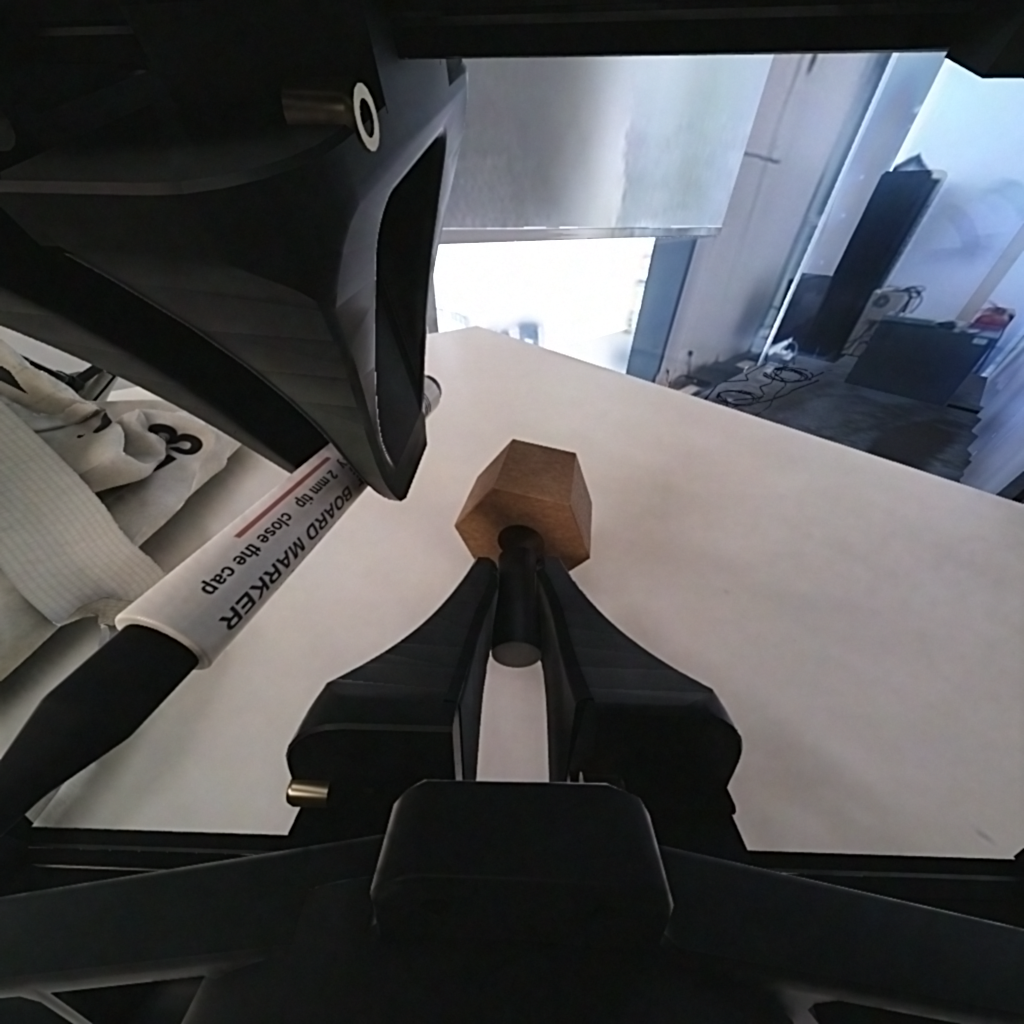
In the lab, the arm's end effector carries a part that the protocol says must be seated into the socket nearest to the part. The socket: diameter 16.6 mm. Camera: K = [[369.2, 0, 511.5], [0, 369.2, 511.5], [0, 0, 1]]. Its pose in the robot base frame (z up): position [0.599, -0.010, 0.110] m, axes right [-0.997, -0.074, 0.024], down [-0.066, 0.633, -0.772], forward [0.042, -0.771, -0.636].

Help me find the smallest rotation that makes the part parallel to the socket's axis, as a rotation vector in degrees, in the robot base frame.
[0, 0, -9]
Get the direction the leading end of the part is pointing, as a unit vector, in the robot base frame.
[0.04, -1.00, 0.00]
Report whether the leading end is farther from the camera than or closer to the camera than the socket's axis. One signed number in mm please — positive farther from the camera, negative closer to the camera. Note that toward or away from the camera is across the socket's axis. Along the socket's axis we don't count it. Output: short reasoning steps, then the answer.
Leading end at (518, 560), socket at (521, 543)
Gap along the axis ≈ 3.1 mm
Pushed straight in, it lands at (520, 554)
Its miss has a component of 10.9 px farther from the camera
Scale that way ≈ 2.0 px/mm
Offset = 10.9 / 2.0 = 5.4 mm
=> 5.4
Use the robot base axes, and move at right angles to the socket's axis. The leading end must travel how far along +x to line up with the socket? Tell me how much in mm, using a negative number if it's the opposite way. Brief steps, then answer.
Move right ≈ -0.6 mm, along [-0.98, 0.12, -0.13]
Move farther from the camera ≈ -5.5 mm, along [0.13, -0.02, -0.99]
x: -0.6 × -0.98 + -5.5 × 0.13 = -0.1 mm
=> -0.1
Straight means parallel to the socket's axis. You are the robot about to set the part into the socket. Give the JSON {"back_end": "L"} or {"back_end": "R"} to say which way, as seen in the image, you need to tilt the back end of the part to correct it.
{"back_end": "L"}
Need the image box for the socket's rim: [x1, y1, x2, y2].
[497, 524, 544, 560]
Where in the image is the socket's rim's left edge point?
(497, 537)
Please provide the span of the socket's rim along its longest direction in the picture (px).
48 px
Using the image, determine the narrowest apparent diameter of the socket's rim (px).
34 px
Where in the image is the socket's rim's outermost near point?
(525, 525)
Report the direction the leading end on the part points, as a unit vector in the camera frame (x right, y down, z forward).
[0.03, -0.64, 0.77]
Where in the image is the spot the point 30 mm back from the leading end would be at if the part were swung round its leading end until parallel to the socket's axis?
(500, 635)
